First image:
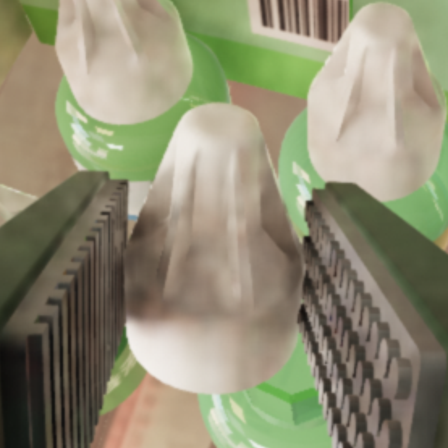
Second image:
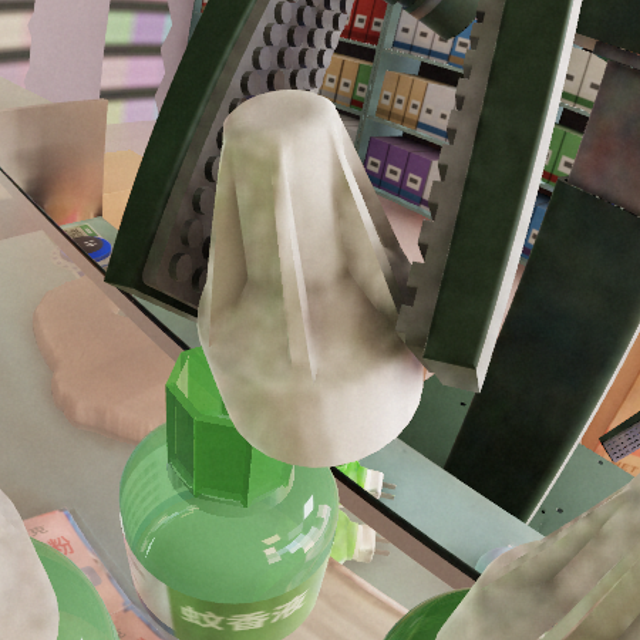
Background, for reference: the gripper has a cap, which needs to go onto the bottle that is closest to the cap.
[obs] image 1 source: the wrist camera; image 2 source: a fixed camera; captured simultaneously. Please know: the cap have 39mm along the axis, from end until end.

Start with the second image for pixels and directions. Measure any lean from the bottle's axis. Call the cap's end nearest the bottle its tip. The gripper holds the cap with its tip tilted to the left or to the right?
The tip is tilted to the right.
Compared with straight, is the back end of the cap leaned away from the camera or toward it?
Toward the camera
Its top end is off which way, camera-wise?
Toward the camera.
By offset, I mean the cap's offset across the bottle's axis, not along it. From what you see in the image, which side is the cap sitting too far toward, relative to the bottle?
The right
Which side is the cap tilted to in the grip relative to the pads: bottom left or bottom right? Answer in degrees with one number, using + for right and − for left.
-1
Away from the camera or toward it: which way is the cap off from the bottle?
toward
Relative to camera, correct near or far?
Far
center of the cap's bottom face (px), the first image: (212, 326)
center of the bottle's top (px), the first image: (295, 339)
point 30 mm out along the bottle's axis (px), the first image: (288, 266)
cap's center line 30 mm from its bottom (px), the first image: (217, 176)
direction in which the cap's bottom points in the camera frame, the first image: [-0.03, 0.60, 0.80]
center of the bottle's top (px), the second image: (237, 380)
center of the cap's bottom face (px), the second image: (322, 378)
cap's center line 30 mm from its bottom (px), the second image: (290, 194)
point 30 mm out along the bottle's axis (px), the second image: (261, 185)
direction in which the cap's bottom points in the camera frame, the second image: [0.01, 0.65, 0.76]
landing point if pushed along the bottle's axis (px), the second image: (315, 414)
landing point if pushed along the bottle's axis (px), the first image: (217, 339)
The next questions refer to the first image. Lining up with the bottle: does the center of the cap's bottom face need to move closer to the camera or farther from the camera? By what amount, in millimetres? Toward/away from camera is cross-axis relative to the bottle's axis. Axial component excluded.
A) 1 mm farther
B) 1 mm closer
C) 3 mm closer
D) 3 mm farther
C
